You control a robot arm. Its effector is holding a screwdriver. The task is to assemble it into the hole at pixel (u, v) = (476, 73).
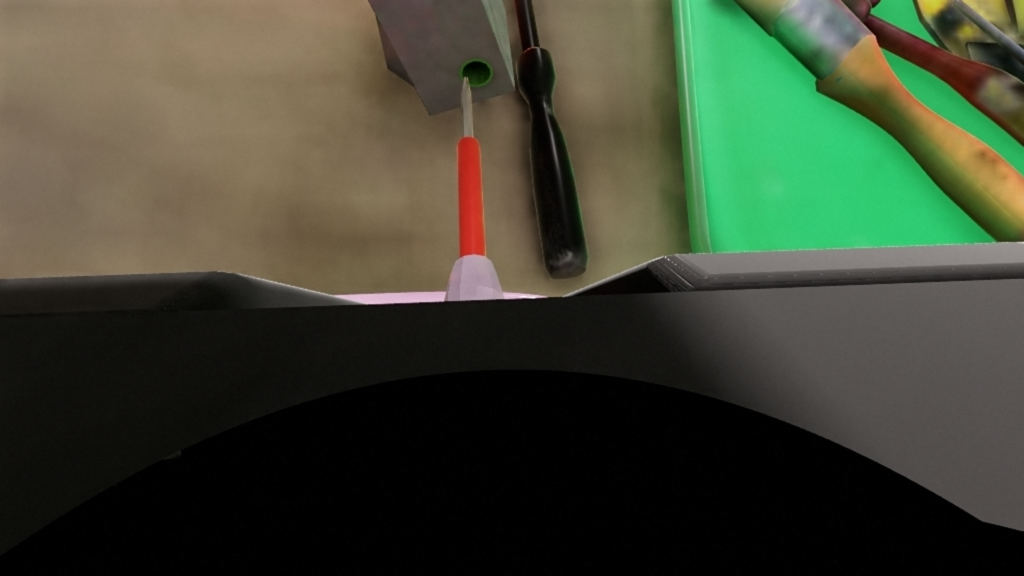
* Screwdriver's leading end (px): (465, 78)
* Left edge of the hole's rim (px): (461, 74)
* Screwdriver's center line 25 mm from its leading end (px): (468, 154)
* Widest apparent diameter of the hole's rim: 28 px
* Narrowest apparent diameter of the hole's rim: 23 px
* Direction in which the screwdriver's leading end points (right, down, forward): [-0.07, -0.81, 0.58]
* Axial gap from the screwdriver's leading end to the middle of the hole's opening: 16.8 mm
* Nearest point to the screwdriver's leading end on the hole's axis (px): (479, 118)
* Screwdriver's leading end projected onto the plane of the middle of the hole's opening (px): (462, 33)
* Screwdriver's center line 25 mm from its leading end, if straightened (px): (470, 158)
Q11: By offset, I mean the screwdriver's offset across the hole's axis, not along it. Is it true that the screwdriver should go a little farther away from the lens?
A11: Yes
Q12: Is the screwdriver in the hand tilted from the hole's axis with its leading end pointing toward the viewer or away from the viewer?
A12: Away
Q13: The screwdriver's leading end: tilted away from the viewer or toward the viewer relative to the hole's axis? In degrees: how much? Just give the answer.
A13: 2 degrees away
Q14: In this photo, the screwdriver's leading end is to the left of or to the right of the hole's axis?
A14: Left
